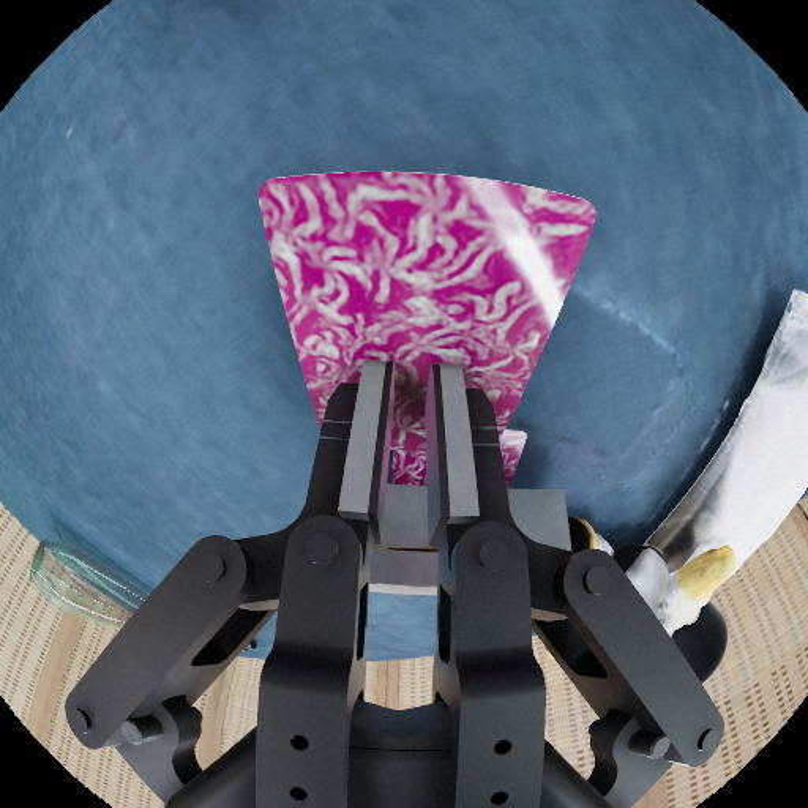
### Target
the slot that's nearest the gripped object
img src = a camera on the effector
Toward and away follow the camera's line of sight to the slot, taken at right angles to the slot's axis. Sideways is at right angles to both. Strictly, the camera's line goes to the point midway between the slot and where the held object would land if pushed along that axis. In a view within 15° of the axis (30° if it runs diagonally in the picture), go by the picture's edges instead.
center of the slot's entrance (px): (466, 550)
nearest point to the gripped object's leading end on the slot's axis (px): (480, 534)
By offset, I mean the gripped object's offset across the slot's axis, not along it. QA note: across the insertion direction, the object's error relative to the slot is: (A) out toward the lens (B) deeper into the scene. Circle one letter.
B
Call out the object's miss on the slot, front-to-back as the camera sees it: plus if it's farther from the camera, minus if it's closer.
+20 mm
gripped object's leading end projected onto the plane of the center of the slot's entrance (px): (406, 478)
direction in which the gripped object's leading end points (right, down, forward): [-0.03, 0.58, 0.81]
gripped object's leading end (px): (408, 451)
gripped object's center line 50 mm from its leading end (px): (418, 344)
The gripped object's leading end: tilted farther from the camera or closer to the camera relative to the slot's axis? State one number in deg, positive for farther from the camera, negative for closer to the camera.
0.3
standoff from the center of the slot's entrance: 23 mm
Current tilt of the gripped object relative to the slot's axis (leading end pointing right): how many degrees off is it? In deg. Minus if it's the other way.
-0.8
